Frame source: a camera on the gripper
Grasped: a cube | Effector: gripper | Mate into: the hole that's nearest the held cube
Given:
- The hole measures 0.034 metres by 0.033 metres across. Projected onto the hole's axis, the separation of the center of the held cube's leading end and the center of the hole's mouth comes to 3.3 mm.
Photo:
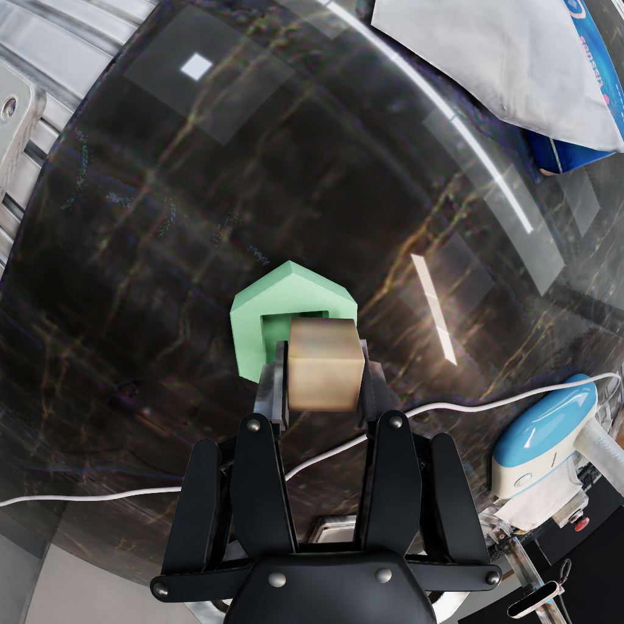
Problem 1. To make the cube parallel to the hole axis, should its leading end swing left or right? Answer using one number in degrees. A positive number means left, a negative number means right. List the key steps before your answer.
Leading end at [321, 342]
30 mm back along its center line: [323, 381]
If it were straight, that would be at [332, 375]
The difference has a component of 9.6 px left
At about 2.38 px/mm, that's 9.6 / 2.38 = 4.0 mm
Its tail end leans asin(4.0 / 30) = 8° that way, so its leading end points right
Answer: 8
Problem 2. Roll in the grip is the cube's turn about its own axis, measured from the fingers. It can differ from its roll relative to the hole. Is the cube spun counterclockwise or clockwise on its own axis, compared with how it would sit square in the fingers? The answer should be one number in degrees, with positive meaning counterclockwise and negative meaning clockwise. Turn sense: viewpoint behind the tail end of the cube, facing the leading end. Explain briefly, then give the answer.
Across its leading end, its midline runs from [290, 341] to [351, 343]
Square in the fingers, that would run from [290, 343] to [351, 342]
So it's rolled about 3° clockwise
Answer: -3
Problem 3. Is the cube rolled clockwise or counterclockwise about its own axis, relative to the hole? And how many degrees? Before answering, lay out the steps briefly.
Across its leading end, its midline runs from [290, 341] to [351, 343]
Matched to the hole, that would run from [290, 343] to [351, 341]
So it's rolled about 3° clockwise
Answer: 3° clockwise
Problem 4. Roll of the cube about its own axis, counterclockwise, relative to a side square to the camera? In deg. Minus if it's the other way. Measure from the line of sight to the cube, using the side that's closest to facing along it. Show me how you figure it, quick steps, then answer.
Across its leading end, its midline runs from [290, 341] to [351, 343]
Square to the camera, that would run from [291, 344] to [351, 340]
So it's rolled about 7° clockwise
Answer: -7
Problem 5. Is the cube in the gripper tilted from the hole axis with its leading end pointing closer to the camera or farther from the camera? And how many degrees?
4° closer
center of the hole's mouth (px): [296, 342]
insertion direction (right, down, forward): [-0.13, -0.37, 0.92]
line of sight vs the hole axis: 28°
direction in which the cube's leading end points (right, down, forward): [-0.01, -0.47, 0.88]
